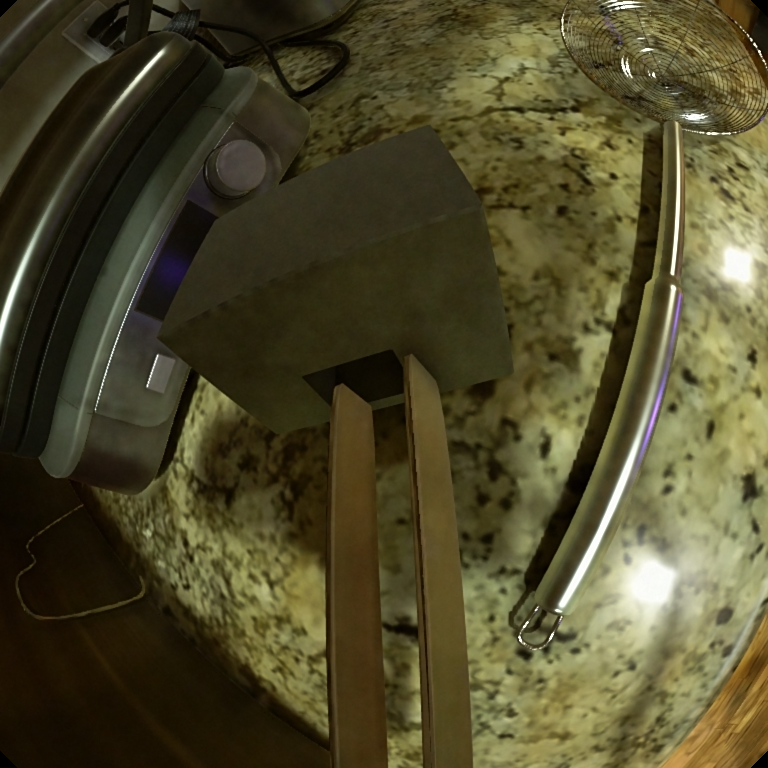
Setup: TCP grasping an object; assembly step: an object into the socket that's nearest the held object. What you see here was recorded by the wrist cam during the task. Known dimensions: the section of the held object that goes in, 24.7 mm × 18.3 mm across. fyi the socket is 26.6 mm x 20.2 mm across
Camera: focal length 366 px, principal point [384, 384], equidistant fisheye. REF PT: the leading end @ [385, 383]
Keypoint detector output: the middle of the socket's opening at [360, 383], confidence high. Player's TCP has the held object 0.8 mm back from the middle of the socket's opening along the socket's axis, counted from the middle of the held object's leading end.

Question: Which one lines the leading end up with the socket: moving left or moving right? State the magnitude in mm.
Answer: Left, 7.2 mm
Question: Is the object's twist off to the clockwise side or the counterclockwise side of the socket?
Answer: counterclockwise
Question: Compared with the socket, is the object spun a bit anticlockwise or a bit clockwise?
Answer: anticlockwise
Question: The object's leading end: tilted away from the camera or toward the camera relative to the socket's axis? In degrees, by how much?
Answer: Away, 1 degree
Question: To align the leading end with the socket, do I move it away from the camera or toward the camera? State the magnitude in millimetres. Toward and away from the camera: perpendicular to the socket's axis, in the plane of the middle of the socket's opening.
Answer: Away, 0.4 mm
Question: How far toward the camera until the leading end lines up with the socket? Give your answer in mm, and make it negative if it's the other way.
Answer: -0.4
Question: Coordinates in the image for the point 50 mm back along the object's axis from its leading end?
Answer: [394, 568]
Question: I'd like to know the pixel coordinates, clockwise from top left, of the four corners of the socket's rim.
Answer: [301, 376], [392, 348], [415, 389], [334, 411]
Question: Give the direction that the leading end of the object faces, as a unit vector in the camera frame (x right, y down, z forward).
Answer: [-0.03, -0.80, 0.59]
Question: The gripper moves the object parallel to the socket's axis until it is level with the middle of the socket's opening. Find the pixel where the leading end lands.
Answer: [385, 381]
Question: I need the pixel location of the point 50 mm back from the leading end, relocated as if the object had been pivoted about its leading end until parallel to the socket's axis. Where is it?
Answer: [399, 569]
